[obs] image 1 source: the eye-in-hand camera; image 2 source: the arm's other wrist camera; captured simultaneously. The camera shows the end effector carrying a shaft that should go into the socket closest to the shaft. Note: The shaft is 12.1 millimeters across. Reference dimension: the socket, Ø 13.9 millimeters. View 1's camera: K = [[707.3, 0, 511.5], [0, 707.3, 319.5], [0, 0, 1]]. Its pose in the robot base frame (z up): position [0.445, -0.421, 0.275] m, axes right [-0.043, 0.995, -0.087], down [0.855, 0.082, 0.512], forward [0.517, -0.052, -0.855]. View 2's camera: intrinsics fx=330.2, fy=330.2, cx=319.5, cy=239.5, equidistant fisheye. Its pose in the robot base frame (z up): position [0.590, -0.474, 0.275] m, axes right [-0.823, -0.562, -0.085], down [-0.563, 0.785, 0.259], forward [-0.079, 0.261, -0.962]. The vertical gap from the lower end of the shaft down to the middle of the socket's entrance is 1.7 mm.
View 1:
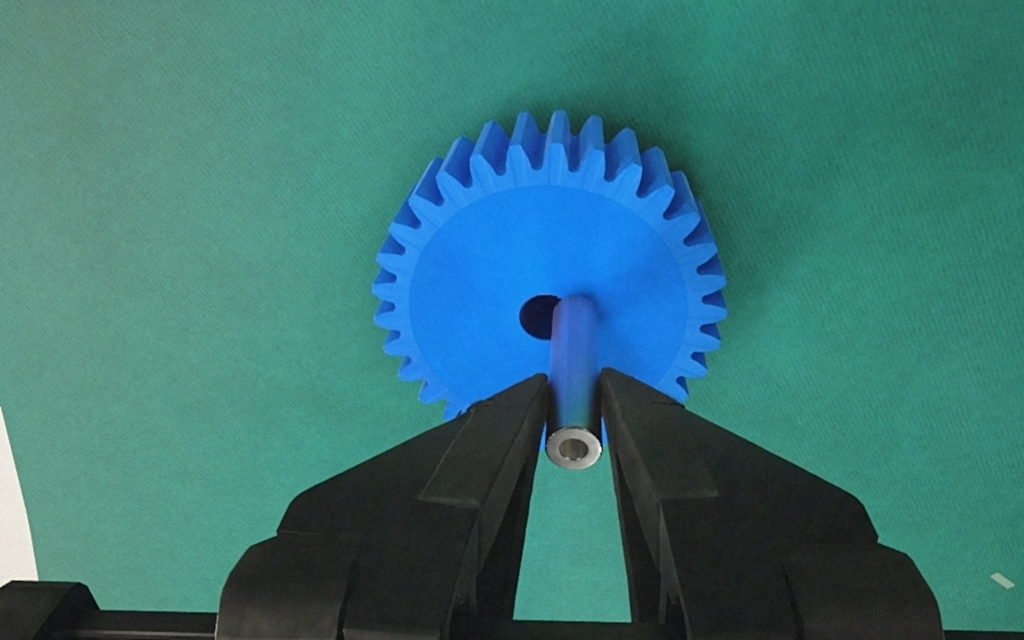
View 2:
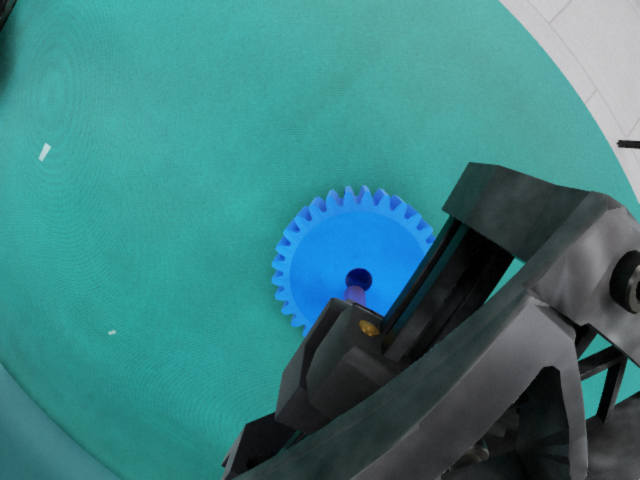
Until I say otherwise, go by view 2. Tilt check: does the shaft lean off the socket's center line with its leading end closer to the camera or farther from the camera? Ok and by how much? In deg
Farther, 1°

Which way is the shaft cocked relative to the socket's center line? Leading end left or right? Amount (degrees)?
Right, 1°

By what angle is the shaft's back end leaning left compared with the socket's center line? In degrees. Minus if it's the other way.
1

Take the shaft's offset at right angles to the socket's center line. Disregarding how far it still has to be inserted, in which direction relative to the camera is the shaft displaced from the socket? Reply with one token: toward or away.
away

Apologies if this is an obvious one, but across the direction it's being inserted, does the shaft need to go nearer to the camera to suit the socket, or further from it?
nearer

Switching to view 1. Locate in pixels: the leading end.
[575, 314]

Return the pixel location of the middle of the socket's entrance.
[545, 317]

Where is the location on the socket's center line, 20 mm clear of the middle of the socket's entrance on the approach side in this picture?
[542, 358]

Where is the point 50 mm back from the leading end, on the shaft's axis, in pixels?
[573, 438]

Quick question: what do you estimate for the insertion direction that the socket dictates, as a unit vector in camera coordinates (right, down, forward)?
[0.09, -0.51, 0.85]

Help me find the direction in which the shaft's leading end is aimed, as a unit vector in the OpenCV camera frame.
[0.08, -0.53, 0.84]

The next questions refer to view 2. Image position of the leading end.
[354, 295]

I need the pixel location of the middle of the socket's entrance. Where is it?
[358, 280]

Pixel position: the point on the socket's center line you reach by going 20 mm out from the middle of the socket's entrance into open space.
[359, 296]

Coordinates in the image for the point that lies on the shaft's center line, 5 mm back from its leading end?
[354, 299]

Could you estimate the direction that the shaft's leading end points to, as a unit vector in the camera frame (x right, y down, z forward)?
[0.11, -0.25, 0.96]

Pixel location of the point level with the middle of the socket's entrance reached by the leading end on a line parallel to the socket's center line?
[354, 294]

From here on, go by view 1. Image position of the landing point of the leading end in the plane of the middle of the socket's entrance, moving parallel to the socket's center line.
[575, 311]
